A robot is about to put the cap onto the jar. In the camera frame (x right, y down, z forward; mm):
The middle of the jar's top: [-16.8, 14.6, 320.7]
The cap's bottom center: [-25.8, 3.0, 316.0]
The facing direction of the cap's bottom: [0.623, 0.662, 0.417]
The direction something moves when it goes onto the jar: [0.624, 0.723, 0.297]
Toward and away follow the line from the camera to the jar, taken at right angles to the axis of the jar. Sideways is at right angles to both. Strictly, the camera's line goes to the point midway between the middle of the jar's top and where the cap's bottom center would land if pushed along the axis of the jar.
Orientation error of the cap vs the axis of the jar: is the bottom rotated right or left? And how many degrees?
Right, 3 degrees
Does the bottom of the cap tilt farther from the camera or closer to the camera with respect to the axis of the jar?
Farther
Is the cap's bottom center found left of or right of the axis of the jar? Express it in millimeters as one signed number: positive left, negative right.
-1
